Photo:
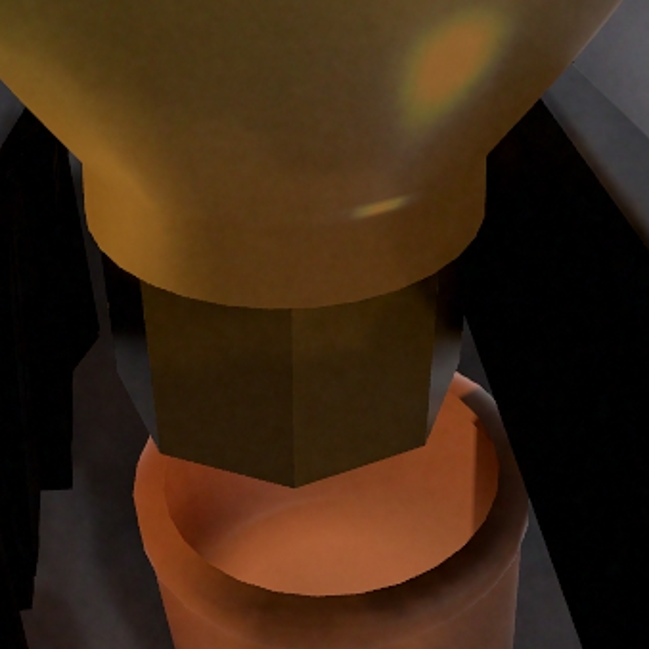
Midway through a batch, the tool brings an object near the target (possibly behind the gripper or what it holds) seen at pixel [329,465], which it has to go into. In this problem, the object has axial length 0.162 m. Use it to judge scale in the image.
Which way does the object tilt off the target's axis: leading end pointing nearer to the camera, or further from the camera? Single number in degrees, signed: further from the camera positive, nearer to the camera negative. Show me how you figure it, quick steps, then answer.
If it were straight, the object would be seen about 52° from end-on
It's seen about 51° from end-on
Its tail end leans 52 - 51 = 1° nearer to the camera, so its leading end points further from the camera
So: 1
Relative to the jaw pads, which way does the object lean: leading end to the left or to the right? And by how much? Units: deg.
1 degree right
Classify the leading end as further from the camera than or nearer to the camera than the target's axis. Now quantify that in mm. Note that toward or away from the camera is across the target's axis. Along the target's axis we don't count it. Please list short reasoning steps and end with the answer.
Leading end at x=288, y=368, target at x=329, y=465
Gap along the axis ≈ 8.7 mm
Pushed straight in, it lands at x=297, y=453
Its miss has a component of 14.7 px further from the camera
Scale that way ≈ 8.64 px/mm
Offset = 14.7 / 8.64 = 1.7 mm
So: 1.7 mm further
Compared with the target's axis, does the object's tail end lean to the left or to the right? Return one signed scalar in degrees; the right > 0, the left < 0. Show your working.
Leading end at x=288, y=368
20 mm back along its center line: x=284, y=128
If it were straight, that would be at x=262, y=127
The difference has a component of 22.7 px to the right
At about 15.46 px/mm, that's 22.7 / 15.46 = 1.5 mm
Its tail end leans asin(1.5 / 20) = 4° that way, so its leading end points to the left
So: 4
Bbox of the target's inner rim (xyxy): [166, 363, 498, 595]
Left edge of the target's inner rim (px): x=163, y=480
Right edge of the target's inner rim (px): x=496, y=449
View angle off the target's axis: 47 degrees
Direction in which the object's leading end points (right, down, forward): [0.03, 0.80, 0.61]
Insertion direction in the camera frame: [0.10, 0.80, 0.59]
